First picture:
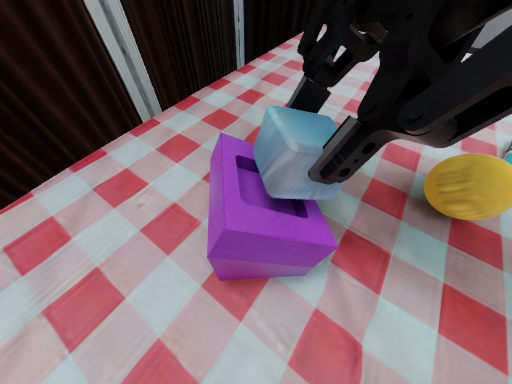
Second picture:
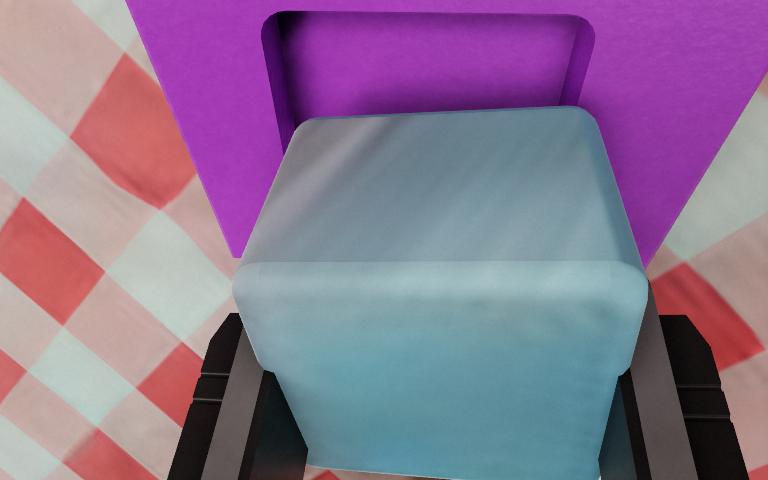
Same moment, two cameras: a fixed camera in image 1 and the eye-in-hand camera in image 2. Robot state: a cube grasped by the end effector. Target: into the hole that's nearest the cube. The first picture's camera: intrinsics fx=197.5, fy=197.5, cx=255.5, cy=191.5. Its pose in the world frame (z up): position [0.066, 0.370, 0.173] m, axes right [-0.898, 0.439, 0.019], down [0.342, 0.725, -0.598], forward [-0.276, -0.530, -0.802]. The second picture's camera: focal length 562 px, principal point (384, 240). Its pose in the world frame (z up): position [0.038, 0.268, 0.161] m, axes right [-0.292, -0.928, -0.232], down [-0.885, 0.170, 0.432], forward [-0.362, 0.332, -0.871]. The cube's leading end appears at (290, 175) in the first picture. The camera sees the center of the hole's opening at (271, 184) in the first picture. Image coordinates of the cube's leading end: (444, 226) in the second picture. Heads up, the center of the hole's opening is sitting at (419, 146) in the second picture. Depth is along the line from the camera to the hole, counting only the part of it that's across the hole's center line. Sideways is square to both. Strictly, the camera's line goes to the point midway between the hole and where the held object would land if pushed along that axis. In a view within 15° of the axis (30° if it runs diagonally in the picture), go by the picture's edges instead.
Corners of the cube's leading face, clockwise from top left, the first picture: (250, 151), (306, 157), (334, 201), (268, 201)
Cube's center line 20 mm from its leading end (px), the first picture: (302, 153)
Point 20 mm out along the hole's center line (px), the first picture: (286, 163)
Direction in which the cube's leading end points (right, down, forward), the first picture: [-0.28, 0.69, 0.67]
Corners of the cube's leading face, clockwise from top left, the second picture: (286, 114), (601, 99), (567, 313), (337, 311)
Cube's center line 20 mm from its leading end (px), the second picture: (440, 303)
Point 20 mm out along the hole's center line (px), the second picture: (416, 229)
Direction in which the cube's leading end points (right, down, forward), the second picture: [0.11, -0.67, 0.73]
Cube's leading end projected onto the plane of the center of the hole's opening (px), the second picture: (444, 191)
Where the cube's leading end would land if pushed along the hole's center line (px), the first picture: (284, 184)

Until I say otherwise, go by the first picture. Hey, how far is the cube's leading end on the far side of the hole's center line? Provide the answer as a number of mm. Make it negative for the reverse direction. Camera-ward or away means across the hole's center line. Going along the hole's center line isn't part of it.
11.5

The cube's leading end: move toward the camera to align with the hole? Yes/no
Yes

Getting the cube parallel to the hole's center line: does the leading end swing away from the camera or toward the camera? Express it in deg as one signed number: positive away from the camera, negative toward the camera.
-8

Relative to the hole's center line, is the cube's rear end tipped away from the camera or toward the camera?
Toward

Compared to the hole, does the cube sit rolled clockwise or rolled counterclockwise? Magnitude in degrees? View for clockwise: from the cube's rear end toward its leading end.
6° counterclockwise

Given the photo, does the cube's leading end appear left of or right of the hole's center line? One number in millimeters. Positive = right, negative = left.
7.4

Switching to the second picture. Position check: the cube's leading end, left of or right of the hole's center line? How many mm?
5.0 mm right
